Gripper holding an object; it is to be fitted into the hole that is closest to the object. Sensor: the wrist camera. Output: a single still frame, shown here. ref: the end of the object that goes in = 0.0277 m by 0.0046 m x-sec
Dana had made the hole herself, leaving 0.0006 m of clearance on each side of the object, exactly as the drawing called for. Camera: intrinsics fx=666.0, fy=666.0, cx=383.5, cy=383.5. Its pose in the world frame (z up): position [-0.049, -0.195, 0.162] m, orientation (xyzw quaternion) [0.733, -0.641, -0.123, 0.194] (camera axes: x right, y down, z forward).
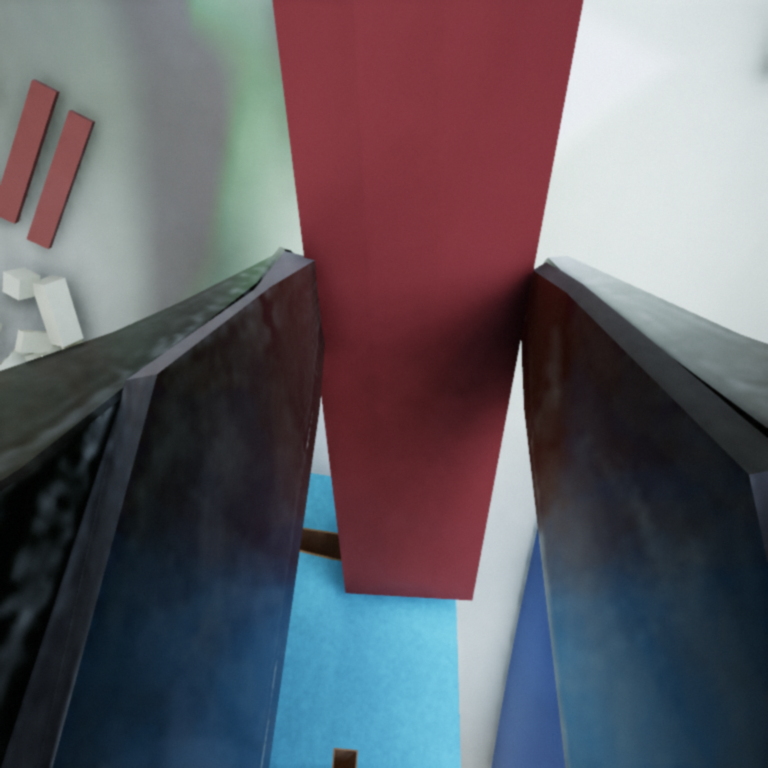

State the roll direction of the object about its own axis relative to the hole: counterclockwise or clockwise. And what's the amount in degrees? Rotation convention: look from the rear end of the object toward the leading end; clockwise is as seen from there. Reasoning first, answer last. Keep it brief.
Across its leading end, its midline runs from x=346, y=585 to x=472, y=592
Matched to the hole, that would run from x=346, y=587 to x=472, y=590
So it's rolled about 2° clockwise
=> 2° clockwise
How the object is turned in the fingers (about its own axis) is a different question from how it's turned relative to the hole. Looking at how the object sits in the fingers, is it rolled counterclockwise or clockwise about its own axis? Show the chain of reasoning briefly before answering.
Across its leading end, its midline runs from x=346, y=585 to x=472, y=592
Square in the fingers, that would run from x=346, y=587 to x=472, y=590
So it's rolled about 2° clockwise
=> Clockwise
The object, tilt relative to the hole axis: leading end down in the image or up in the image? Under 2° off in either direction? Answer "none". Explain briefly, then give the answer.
Leading end at x=408, y=588
50 mm back along its center line: x=410, y=443
If it were straight, that would be at x=494, y=475
The difference has a component of 27.7 px up in the image
At about 5.31 px/mm, that's 27.7 / 5.31 = 5.2 mm
Its rear end leans asin(5.2 / 50) = 6° that way, so its leading end points down in the image
=> Down
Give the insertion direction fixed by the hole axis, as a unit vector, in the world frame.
[-0.90, 0.08, -0.43]
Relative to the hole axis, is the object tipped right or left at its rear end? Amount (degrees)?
15° left
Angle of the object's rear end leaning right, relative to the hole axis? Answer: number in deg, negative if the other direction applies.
-15
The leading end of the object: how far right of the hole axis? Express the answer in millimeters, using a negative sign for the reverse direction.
10.0
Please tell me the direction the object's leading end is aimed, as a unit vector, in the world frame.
[-0.92, -0.18, -0.33]
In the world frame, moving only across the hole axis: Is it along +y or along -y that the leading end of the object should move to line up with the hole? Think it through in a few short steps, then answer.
Move right ≈ -10.0 mm, along [-0.07, -1.00, -0.04]
Move down in the image ≈ -10.5 mm, along [-0.44, 0.00, 0.90]
y: -10.0 × -1.0 + -10.5 × 0.0 = 10.0 mm
=> +y
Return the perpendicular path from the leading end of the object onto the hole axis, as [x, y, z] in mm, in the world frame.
[5.3, 10.0, -9.0]
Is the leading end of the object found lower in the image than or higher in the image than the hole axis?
Lower
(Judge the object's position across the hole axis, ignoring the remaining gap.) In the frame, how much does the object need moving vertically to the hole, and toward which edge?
10.5 mm, toward the top edge
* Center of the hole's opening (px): x=359, y=549
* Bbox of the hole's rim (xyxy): [296, 529, 419, 566]
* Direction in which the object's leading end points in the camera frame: [0.02, 0.70, 0.72]
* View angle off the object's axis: 27°
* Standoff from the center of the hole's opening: 5.7 mm
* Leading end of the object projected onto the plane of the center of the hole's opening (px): x=401, y=598
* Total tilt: 17°
